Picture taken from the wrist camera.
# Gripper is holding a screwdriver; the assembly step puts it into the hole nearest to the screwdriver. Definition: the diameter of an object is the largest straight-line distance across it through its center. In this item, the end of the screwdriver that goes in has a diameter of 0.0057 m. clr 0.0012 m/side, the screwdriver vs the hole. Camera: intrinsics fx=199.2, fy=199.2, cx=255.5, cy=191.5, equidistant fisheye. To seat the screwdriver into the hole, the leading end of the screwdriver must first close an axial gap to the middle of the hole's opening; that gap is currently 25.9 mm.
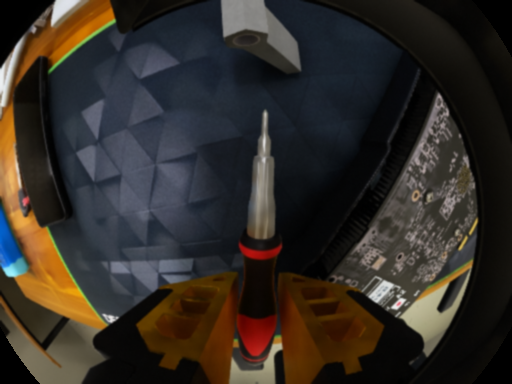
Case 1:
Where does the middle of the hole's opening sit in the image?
(246, 40)
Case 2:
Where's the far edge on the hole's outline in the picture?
(247, 45)
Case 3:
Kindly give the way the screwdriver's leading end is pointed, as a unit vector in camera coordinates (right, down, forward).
[0.03, -0.96, -0.27]
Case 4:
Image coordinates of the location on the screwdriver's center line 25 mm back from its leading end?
(262, 186)
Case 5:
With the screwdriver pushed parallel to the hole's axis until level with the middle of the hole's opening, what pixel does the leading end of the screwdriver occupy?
(257, 36)
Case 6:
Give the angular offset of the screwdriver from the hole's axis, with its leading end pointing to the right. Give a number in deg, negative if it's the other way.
7
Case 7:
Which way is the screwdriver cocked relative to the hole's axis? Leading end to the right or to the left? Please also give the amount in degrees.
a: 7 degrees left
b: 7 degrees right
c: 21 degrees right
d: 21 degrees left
b
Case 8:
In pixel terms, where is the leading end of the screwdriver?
(265, 109)
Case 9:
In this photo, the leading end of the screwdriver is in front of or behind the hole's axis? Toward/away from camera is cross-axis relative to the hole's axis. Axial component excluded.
in front
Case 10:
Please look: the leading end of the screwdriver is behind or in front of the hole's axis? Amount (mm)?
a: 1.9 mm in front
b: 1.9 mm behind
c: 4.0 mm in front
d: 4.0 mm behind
a
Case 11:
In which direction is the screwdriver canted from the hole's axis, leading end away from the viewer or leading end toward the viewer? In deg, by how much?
1 degree away
